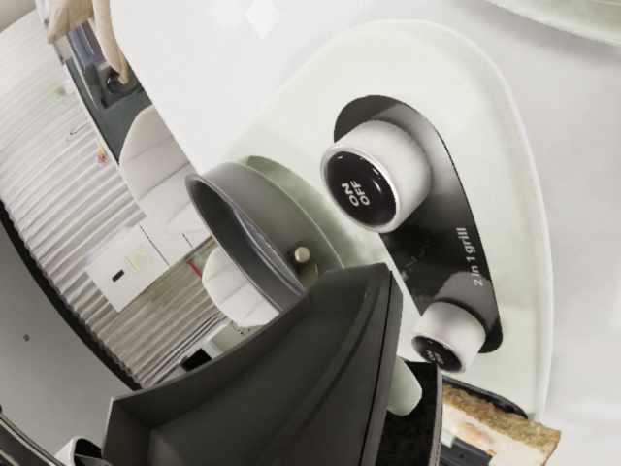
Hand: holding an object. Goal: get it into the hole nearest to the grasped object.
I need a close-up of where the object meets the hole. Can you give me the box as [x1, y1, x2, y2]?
[110, 120, 420, 430]
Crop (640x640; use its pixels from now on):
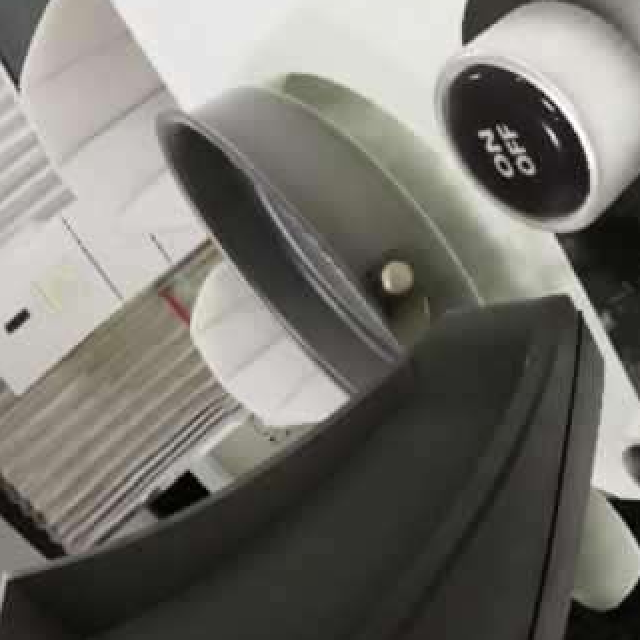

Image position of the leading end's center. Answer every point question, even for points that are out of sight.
(357, 247)

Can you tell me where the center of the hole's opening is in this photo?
(391, 264)

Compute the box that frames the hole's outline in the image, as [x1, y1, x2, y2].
[257, 73, 569, 418]

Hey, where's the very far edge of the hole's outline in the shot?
(348, 296)

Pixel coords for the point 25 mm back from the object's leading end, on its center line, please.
(308, 290)

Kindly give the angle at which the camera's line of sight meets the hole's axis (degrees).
71

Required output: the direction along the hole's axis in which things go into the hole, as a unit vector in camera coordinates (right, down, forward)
[0.69, -0.60, 0.39]

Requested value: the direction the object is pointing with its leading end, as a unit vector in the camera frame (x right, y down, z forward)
[0.69, -0.61, 0.38]

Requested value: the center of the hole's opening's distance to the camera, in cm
21.0 cm

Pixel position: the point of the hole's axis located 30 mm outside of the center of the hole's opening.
(330, 318)

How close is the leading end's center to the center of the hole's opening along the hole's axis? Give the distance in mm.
2.5 mm

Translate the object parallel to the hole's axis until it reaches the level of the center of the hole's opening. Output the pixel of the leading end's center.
(362, 243)

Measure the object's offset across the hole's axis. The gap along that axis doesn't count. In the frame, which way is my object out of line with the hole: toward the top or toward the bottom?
top

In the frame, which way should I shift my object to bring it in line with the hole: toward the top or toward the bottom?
bottom

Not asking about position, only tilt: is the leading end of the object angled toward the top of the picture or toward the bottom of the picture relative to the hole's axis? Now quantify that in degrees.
1° up

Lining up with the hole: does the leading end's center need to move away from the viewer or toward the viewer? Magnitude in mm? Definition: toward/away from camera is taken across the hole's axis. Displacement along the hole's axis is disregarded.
9.7 mm toward

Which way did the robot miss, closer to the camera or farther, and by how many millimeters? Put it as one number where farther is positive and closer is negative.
+9.7 mm
